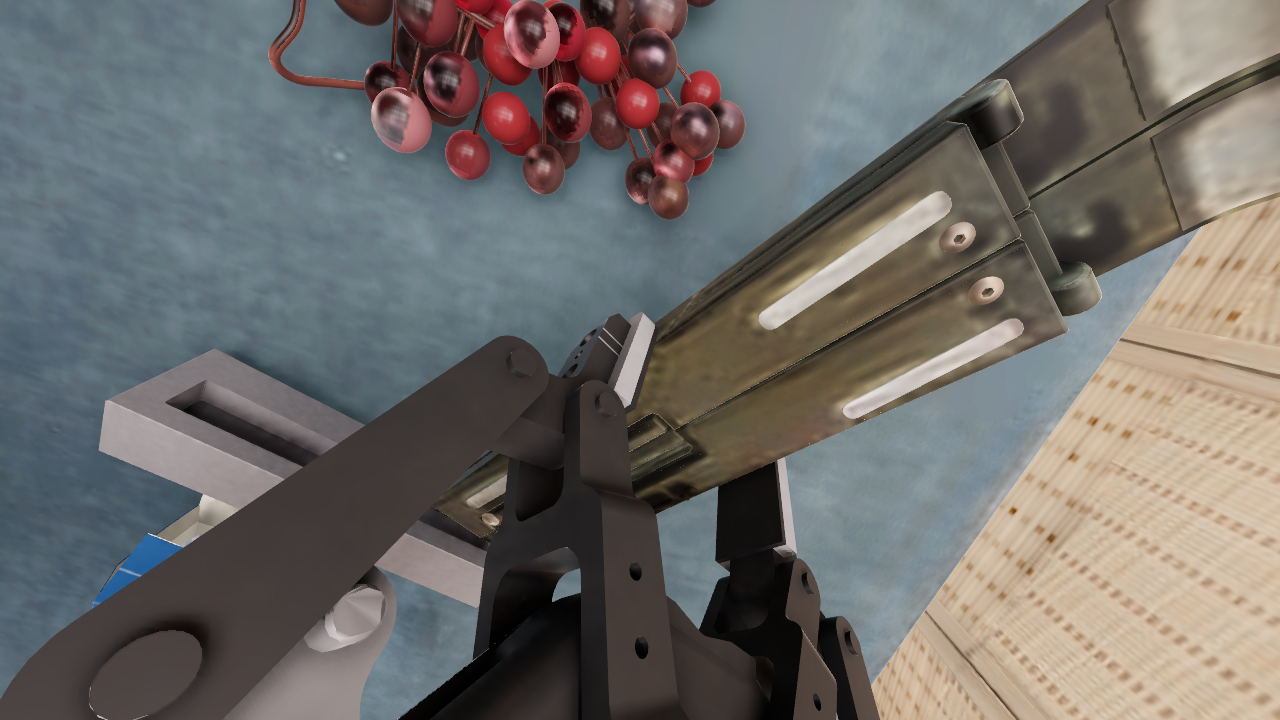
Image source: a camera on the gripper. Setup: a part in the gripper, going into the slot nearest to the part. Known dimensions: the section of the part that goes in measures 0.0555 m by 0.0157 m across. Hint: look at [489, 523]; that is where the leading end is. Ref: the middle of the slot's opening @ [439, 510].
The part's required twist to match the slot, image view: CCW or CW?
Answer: CCW
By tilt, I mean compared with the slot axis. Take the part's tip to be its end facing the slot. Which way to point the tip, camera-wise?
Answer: Toward the camera.
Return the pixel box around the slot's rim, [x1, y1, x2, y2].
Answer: [367, 468, 499, 552]
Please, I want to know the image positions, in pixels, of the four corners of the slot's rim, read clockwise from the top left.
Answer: [390, 468], [499, 522], [487, 552], [367, 496]
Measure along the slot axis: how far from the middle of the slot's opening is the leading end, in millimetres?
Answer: 9.6 mm
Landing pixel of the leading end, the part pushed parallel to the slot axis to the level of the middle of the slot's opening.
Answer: [479, 534]
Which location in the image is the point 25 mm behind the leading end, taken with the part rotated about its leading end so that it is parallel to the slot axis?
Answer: [515, 493]
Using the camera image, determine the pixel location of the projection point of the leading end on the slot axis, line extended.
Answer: [447, 499]
